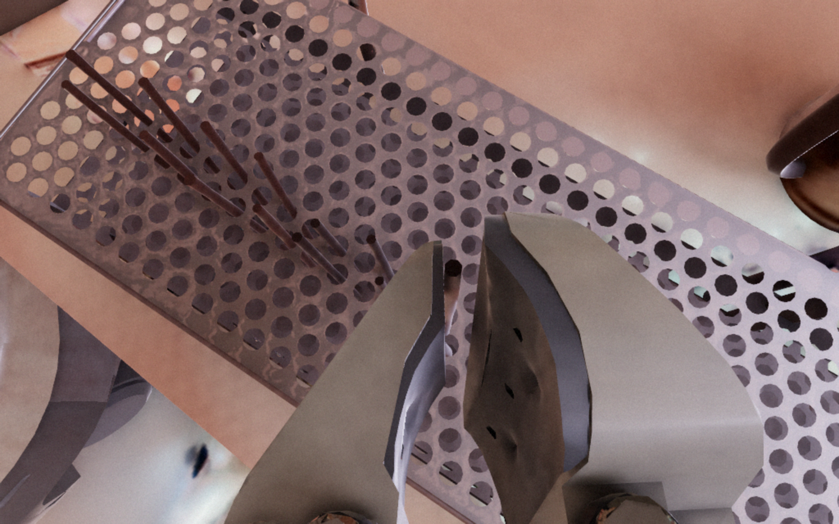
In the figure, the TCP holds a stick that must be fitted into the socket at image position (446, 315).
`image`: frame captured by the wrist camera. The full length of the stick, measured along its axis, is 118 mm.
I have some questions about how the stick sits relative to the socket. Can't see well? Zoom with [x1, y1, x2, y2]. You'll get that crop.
[400, 280, 500, 380]
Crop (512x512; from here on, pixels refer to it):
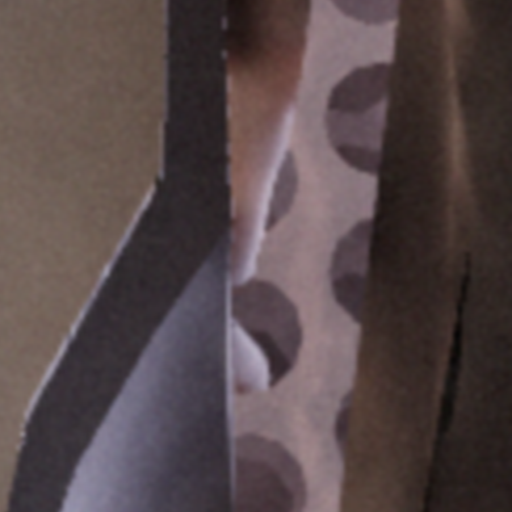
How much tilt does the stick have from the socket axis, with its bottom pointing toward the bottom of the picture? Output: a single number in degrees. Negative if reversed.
-1.6
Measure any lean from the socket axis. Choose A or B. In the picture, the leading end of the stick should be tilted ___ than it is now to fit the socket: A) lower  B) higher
A
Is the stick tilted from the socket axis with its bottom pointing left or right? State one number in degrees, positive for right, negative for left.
-0.3
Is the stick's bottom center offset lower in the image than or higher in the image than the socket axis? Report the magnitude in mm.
Lower, 6.3 mm
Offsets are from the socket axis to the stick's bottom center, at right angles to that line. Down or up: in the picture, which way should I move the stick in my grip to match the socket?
up
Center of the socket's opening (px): x=241, y=180
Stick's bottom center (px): x=231, y=263
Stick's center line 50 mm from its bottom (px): x=242, y=186
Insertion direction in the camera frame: [0.04, 0.23, 0.97]
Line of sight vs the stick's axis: 4.6°
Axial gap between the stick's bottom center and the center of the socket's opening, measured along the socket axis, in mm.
Hard to tell from nearly end-on: roughly 0 to 11 mm. A look from the side would help.
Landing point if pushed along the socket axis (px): x=231, y=269
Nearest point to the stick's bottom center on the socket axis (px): x=241, y=172
